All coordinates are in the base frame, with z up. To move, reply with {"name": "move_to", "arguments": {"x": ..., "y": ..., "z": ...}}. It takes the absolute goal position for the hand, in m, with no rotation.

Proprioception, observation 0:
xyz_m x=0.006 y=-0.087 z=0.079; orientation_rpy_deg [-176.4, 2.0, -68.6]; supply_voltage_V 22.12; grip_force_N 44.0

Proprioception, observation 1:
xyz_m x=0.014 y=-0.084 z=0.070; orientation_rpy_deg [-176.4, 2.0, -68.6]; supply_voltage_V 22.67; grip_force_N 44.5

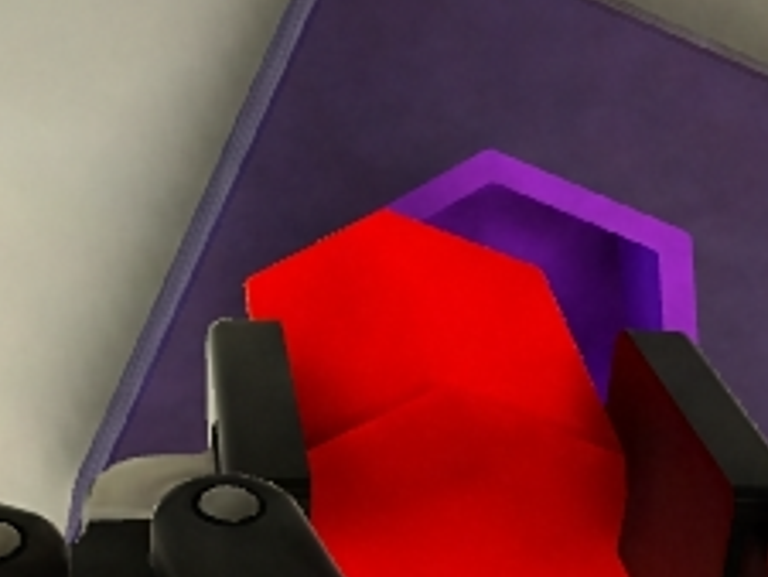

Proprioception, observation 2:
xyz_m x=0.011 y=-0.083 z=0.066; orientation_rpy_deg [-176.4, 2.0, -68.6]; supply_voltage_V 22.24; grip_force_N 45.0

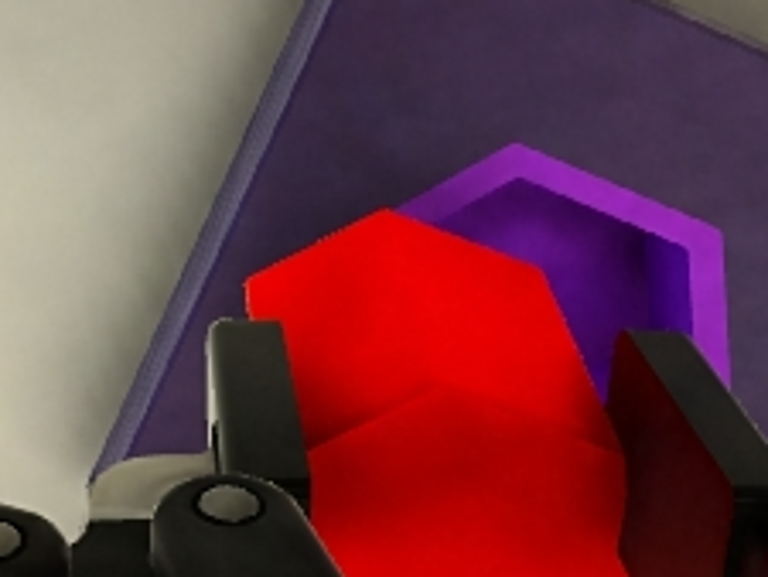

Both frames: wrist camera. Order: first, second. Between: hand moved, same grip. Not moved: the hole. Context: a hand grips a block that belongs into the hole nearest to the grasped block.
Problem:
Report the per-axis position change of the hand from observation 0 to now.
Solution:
x=0.005 y=0.004 z=-0.013
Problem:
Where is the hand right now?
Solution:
x=0.011 y=-0.083 z=0.066
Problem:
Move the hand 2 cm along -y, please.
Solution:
{"name": "move_to", "arguments": {"x": 0.011, "y": -0.103, "z": 0.066}}
